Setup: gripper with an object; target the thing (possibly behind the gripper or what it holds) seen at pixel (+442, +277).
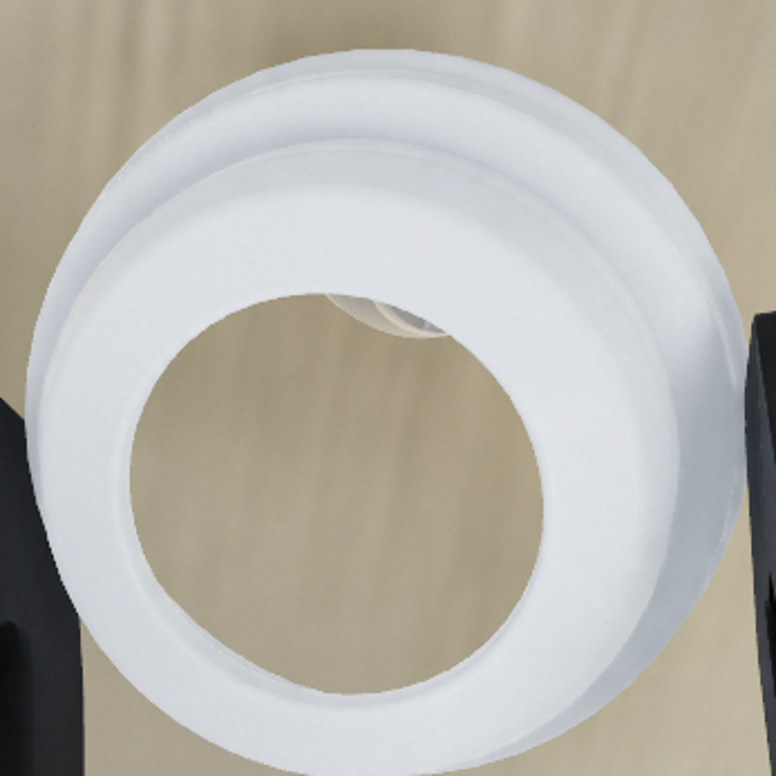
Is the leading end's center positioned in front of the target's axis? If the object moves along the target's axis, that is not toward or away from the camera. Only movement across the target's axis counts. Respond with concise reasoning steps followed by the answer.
Leading end at (388, 416), target at (442, 277)
Gap along the axis ≈ 11.3 mm
Pushed straight on, it lands at (382, 365)
Its miss has a component of 74.5 px away from the viewer
Scale that way ≈ 12.0 px/mm
Offset = 74.5 / 12.0 = 6.2 mm
Final answer: no
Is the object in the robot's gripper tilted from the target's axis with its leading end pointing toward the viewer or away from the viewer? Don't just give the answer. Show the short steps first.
Leading end at (388, 416)
20 mm back along its center line: (339, 492)
If it were straight, that would be at (403, 535)
The difference has a component of 50.5 px toward the viewer
At about 14.95 px/mm, that's 50.5 / 14.95 = 3.4 mm
Its back end leans asin(3.4 / 20) = 10° that way, so its leading end points away from the viewer
Final answer: away
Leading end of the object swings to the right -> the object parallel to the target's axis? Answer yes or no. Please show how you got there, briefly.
Leading end at (388, 416)
20 mm back along its center line: (339, 492)
If it were straight, that would be at (403, 535)
The difference has a component of 53.9 px to the left
At about 16.48 px/mm, that's 53.9 / 16.48 = 3.3 mm
Its back end leans asin(3.3 / 20) = 9° that way, so its leading end points to the right
Final answer: no
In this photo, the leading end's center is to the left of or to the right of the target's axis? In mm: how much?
left, 6.0 mm
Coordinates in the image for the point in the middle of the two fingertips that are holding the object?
(368, 389)
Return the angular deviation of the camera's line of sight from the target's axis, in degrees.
16°
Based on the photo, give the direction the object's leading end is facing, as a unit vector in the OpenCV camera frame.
[0.16, -0.28, 0.95]
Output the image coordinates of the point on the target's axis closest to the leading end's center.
(454, 320)
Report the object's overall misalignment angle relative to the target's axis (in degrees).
14°
